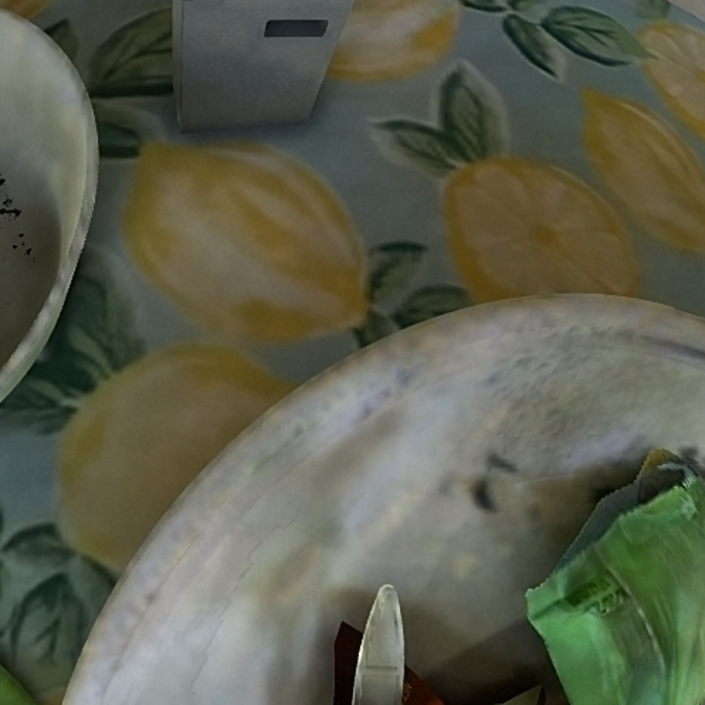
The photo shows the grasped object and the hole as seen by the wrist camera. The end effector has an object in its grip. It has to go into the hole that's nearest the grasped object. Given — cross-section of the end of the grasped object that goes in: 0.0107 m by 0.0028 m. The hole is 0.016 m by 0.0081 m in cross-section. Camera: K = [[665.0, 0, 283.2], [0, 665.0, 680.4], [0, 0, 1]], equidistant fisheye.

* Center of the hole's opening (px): [295, 28]
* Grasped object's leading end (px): [388, 585]
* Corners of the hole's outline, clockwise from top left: [266, 20], [329, 20], [323, 36], [263, 37]
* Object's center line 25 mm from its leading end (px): [378, 682]
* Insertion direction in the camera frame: [-0.14, -0.94, -0.30]
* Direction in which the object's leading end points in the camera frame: [0.05, -0.93, -0.36]
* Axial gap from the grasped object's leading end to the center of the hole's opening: 152.3 mm
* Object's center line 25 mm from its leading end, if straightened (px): [398, 684]
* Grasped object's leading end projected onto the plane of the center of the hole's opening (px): [297, 29]
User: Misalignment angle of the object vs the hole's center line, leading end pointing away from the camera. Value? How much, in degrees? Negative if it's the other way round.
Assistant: -2
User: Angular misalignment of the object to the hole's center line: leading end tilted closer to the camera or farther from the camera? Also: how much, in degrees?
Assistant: Closer, 2°
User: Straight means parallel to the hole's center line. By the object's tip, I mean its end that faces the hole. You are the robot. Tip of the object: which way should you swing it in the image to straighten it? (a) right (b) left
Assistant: b
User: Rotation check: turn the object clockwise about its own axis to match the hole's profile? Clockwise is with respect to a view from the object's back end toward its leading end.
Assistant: Yes
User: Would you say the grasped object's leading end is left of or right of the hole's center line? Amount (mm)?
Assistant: Right, 0.4 mm
